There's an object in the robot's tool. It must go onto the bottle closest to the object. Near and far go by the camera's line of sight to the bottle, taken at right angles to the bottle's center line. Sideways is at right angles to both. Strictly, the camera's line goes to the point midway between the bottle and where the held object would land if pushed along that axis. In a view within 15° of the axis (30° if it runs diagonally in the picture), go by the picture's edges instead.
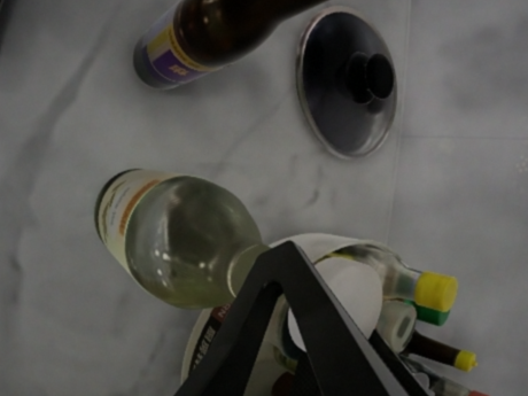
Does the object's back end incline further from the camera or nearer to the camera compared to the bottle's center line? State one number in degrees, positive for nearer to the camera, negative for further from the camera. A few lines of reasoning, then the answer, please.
If it were straight, the object would be seen about 51° from end-on
It's seen about 51° from end-on
Its back end leans 51 - 51 = 0°
Answer: 0
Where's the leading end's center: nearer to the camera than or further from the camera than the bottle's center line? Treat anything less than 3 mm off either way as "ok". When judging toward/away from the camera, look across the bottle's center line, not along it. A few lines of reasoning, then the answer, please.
Leading end at (324, 304), bottle at (268, 279)
Gap along the axis ≈ 37.2 mm
Pushed straight on, it lands at (254, 273)
Its miss has a component of 15.6 px nearer to the camera
Scale that way ≈ 1.95 px/mm
Offset = 15.6 / 1.95 = 8.0 mm
Answer: nearer
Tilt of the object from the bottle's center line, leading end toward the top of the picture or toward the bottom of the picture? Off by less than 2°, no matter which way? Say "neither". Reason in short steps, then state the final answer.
Leading end at (324, 304)
10 mm back along its center line: (348, 314)
If it were straight, that would be at (348, 314)
The difference has a component of 0.1 px toward the bottom of the picture
At about 3.38 px/mm, that's 0.1 / 3.38 = 0.0 mm
Its back end leans asin(0.0 / 10) = 0° that way
Answer: neither
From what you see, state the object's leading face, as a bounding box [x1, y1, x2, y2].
[285, 256, 356, 350]
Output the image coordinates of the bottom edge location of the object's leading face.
(304, 349)
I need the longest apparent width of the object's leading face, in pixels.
99 px
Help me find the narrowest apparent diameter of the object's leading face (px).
63 px
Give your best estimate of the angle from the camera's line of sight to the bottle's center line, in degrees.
42°
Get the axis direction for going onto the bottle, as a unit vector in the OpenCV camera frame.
[-0.68, -0.08, 0.72]
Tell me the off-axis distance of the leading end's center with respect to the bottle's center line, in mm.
8.0 mm
